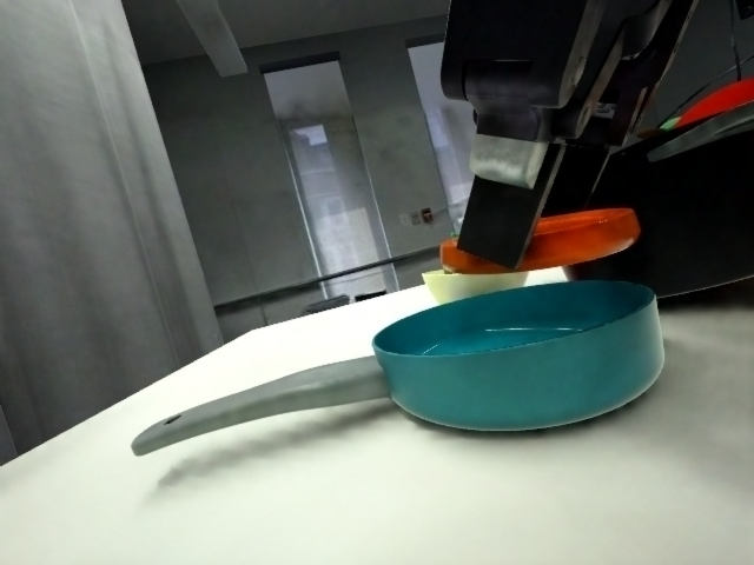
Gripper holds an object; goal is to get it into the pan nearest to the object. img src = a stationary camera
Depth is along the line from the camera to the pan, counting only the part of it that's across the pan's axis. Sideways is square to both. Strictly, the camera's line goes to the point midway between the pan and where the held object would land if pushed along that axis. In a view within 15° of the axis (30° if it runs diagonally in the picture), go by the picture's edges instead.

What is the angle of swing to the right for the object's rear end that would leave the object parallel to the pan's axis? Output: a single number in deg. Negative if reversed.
-4

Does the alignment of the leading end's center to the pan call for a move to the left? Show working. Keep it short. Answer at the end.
Leading end at [529, 253], pan at [492, 311]
Gap along the axis ≈ 22.0 mm
Pushed straight in, it lands at [541, 303]
Its miss has a component of 49.3 px to the right
Scale that way ≈ 2.44 px/mm
Offset = 49.3 / 2.44 = 20.2 mm
Answer: Yes

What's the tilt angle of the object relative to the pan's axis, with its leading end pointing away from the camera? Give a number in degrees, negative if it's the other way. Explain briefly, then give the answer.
If it were straight, the object would be seen about 87° from end-on
It's seen about 80° from end-on
Its rear end leans 87 - 80 = 7° nearer to the camera, so its leading end points further from the camera
Answer: 7

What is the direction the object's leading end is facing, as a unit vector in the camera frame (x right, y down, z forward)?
[0.22, 0.96, 0.17]

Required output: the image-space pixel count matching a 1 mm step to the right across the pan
2.3

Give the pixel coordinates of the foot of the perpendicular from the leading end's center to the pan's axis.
[480, 264]

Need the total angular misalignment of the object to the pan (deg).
8 degrees
